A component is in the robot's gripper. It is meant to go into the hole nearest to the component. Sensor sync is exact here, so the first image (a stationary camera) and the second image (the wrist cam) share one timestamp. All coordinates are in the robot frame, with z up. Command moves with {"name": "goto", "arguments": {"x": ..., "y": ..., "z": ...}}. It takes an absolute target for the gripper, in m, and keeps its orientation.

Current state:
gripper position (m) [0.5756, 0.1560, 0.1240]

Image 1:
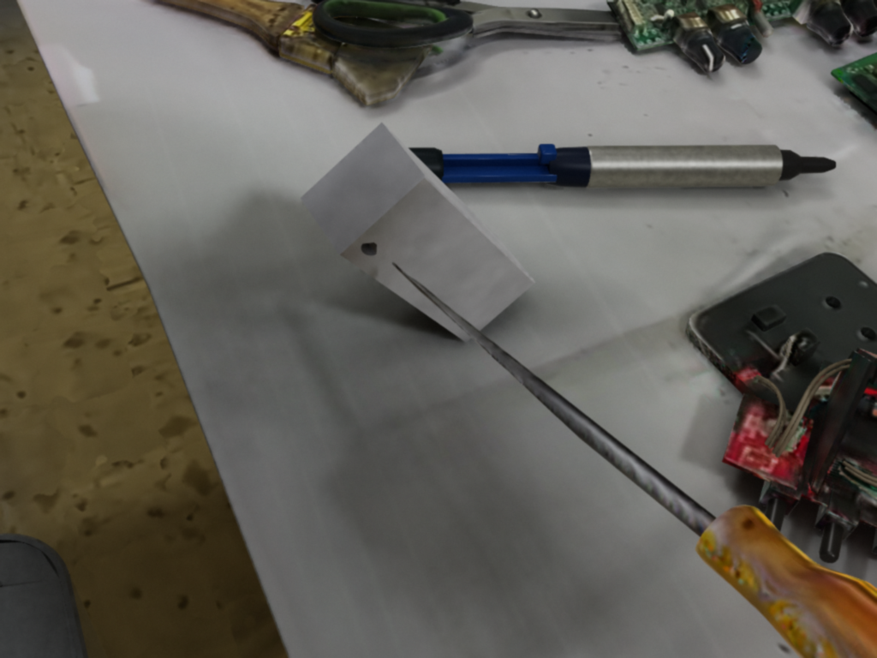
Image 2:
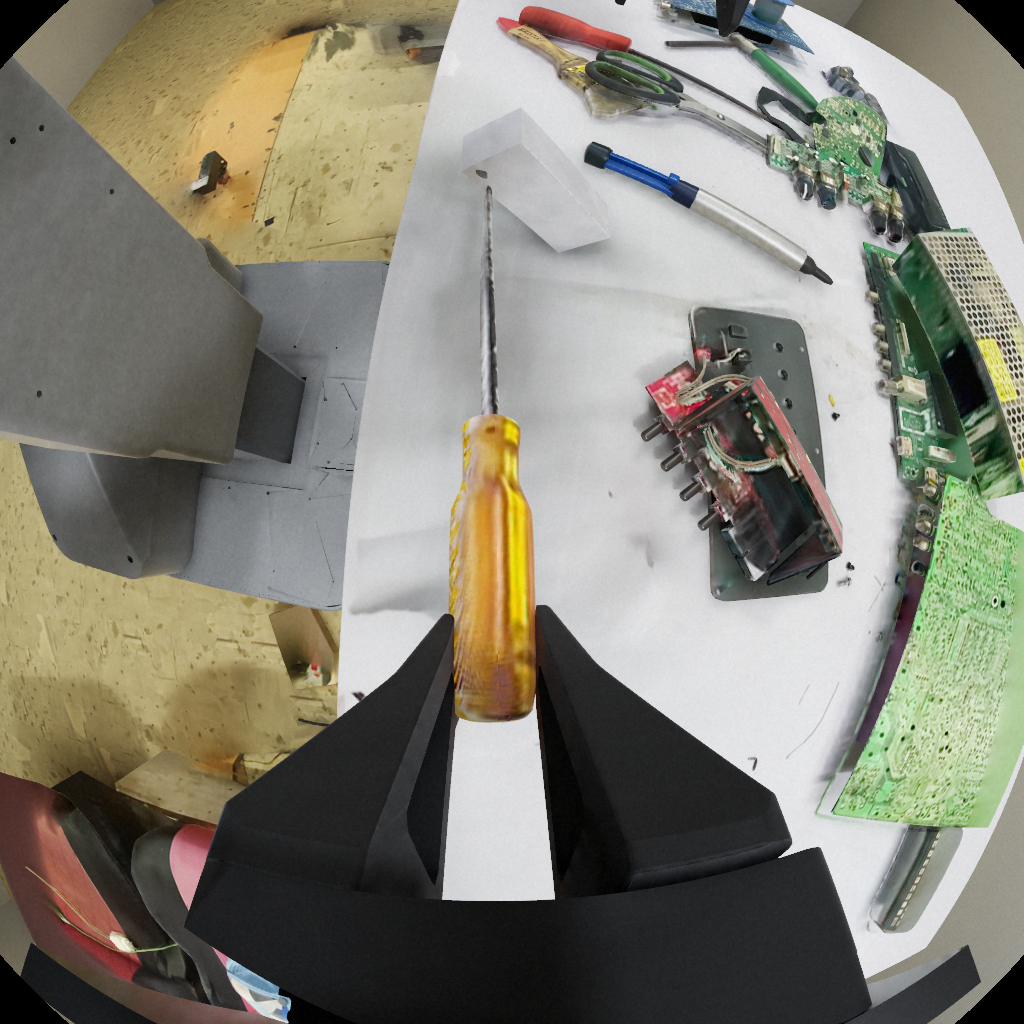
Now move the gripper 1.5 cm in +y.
{"name": "goto", "arguments": {"x": 0.5756, "y": 0.1710, "z": 0.1240}}
